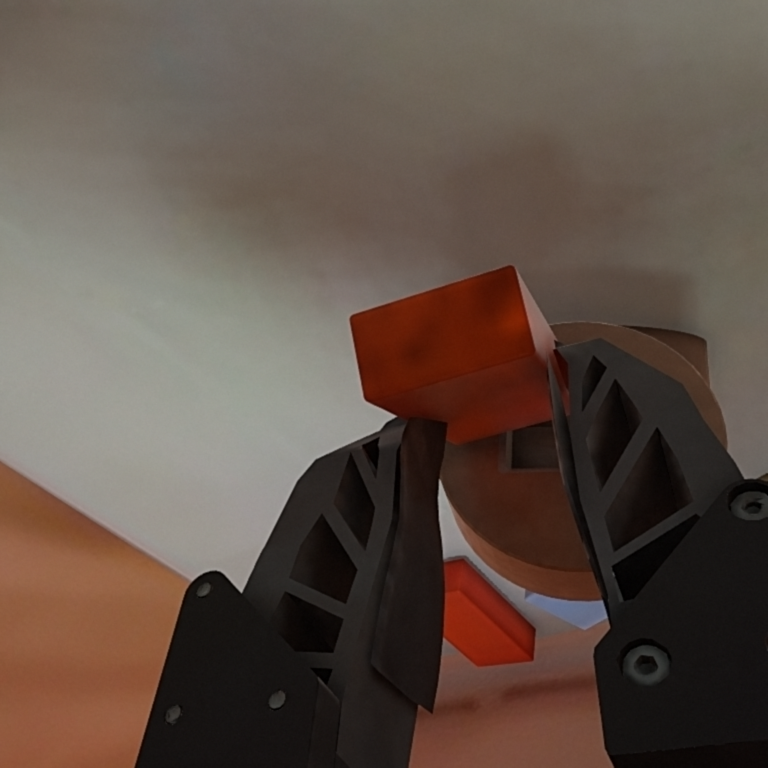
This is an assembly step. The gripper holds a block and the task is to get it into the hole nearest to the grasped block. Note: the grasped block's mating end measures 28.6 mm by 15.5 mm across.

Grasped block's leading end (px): (509, 397)
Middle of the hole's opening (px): (574, 434)
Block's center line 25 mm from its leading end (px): (486, 374)
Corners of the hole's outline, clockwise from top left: (507, 402), (643, 400), (647, 468), (505, 468)
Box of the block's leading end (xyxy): [442, 349, 581, 446]
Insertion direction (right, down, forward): [0.22, 0.54, 0.81]
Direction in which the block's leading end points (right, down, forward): [0.33, 0.20, 0.92]
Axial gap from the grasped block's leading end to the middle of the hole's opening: 6.5 mm
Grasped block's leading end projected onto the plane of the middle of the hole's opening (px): (512, 412)
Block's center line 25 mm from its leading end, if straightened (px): (497, 332)
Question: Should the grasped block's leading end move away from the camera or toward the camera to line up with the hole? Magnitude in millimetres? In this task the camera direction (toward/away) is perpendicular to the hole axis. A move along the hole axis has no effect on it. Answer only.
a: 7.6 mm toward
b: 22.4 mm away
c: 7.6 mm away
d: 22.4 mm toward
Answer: a
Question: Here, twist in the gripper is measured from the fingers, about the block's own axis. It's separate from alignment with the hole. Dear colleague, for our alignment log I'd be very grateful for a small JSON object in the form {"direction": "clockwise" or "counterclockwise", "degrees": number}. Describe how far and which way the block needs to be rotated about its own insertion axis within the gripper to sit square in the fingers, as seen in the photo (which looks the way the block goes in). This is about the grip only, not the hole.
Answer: {"direction": "clockwise", "degrees": 2.6}
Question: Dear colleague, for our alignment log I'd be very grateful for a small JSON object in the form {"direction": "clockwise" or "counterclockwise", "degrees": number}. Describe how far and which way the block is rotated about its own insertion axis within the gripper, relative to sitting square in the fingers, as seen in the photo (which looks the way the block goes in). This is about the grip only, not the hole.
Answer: {"direction": "counterclockwise", "degrees": 2.6}
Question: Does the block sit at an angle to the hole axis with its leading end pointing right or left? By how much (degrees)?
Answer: 7.1° right
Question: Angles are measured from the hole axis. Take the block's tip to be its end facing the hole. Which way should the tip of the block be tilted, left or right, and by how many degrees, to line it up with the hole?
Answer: Left, 7.1 degrees
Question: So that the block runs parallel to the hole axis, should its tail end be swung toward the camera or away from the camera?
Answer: Away
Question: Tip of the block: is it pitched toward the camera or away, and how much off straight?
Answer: Away, 20.1°
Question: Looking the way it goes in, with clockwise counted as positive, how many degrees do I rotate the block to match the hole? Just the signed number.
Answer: +12.0
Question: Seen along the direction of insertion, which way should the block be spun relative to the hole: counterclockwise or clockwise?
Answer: It should be spun clockwise.
